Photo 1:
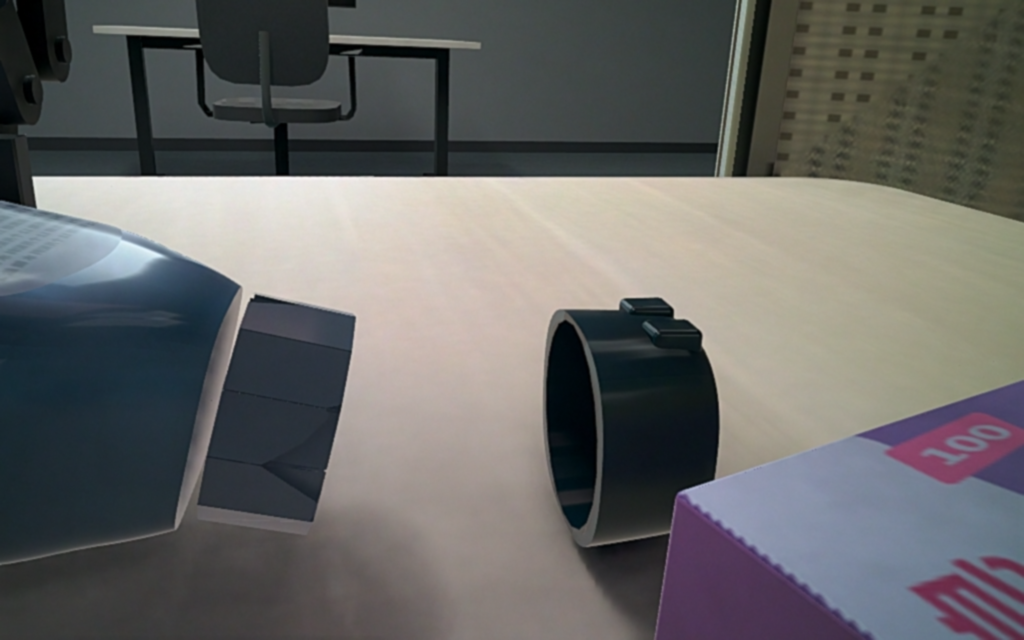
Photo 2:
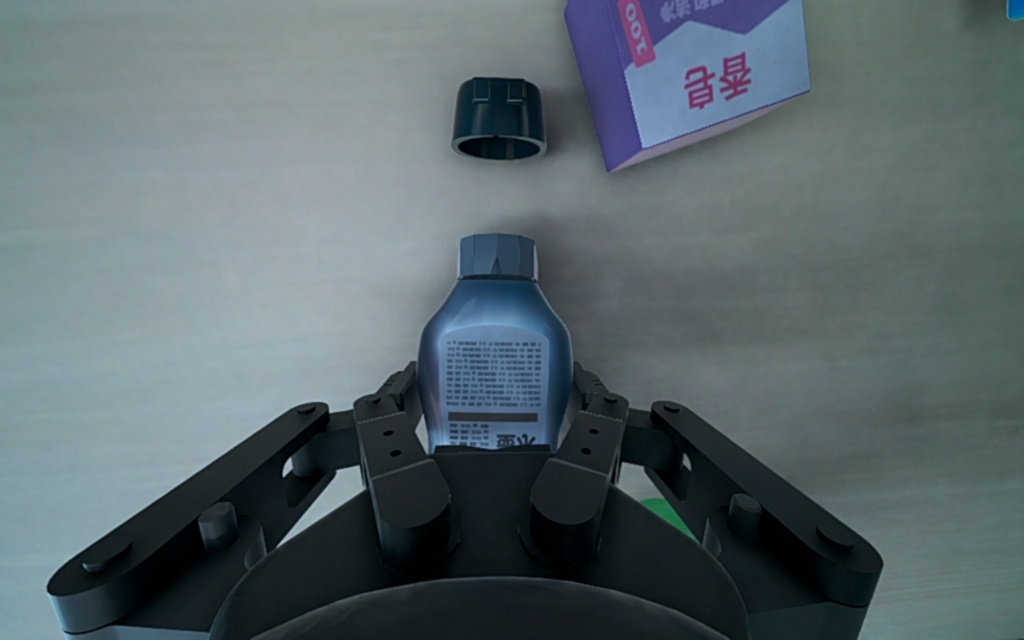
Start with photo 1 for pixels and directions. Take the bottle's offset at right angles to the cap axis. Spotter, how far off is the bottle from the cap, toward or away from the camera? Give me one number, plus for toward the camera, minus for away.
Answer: +1.0 mm
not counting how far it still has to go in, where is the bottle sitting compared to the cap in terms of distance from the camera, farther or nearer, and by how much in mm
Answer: nearer, 1.0 mm
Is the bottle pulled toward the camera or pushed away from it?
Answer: pulled
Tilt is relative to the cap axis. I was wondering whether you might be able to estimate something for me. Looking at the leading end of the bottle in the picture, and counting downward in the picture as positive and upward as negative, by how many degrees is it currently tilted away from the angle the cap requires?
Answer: +14°
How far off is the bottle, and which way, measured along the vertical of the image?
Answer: 2.4 mm toward the top
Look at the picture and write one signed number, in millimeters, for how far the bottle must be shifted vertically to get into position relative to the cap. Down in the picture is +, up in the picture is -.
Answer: +2.4 mm
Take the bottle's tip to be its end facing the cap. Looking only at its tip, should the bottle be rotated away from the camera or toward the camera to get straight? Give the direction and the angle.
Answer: Toward the camera, 7°
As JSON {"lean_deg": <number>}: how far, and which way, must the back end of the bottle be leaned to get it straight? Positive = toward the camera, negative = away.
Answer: {"lean_deg": -7}
